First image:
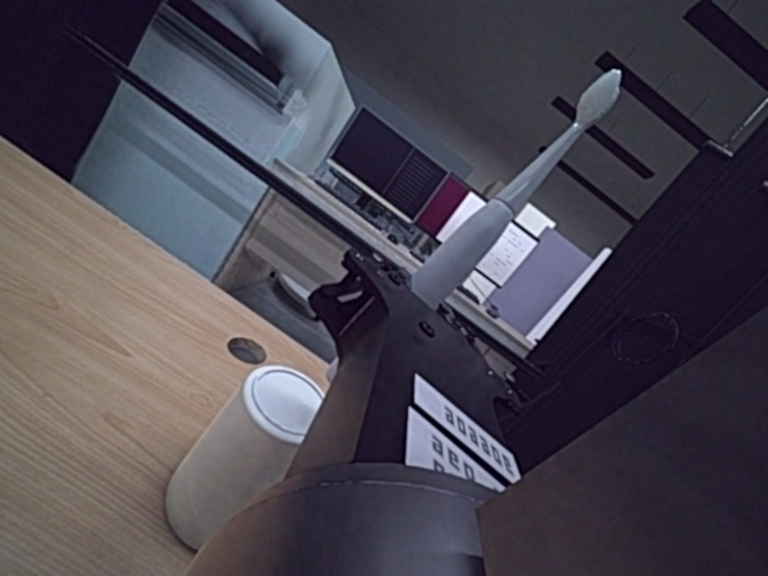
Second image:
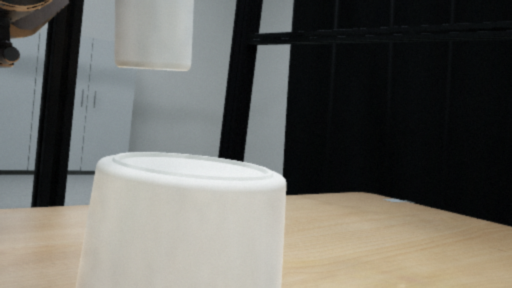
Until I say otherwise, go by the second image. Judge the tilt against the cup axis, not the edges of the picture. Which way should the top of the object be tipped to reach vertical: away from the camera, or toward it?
away
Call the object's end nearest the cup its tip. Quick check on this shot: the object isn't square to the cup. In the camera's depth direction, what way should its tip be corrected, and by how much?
Toward the camera, 4°
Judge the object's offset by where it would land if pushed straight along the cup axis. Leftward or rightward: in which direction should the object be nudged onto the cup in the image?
Rightward
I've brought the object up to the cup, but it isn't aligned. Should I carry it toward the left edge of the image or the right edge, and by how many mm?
The right edge, 17.0 mm
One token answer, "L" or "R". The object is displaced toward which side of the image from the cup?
L
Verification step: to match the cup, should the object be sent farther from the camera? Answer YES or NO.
YES
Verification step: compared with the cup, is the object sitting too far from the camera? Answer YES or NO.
NO
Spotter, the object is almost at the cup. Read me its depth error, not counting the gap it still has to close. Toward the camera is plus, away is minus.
+7.0 mm
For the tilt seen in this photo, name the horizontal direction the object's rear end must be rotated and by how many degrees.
Right, 4°
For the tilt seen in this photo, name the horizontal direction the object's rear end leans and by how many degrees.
Left, 4°
